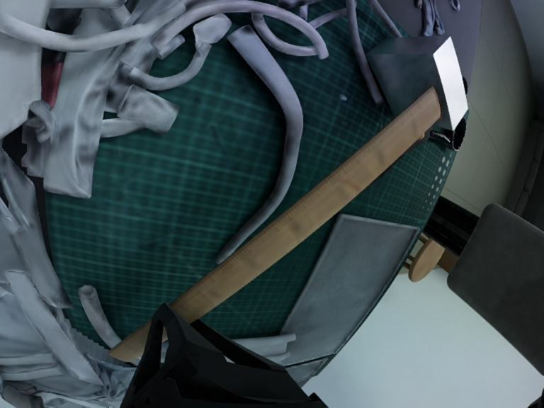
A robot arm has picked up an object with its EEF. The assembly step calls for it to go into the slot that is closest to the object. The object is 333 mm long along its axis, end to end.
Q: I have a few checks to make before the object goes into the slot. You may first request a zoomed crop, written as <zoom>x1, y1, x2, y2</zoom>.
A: <zoom>350, 20, 540, 210</zoom>
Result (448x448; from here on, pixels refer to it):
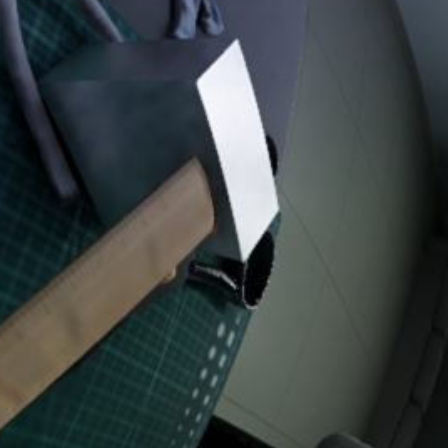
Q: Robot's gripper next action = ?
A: Swing the object's back end 5.2° toward the bottom of the picture, pivoting on its leading end. Shift the object 0.8 mm toward the bottom of the picture and 11.4 mm to the far side. Then guide it straight in.
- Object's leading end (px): [206, 194]
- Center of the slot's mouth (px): [208, 196]
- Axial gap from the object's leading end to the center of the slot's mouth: 10.1 mm
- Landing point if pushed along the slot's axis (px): [220, 177]
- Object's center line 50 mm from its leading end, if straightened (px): [121, 298]
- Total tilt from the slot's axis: 5.2°
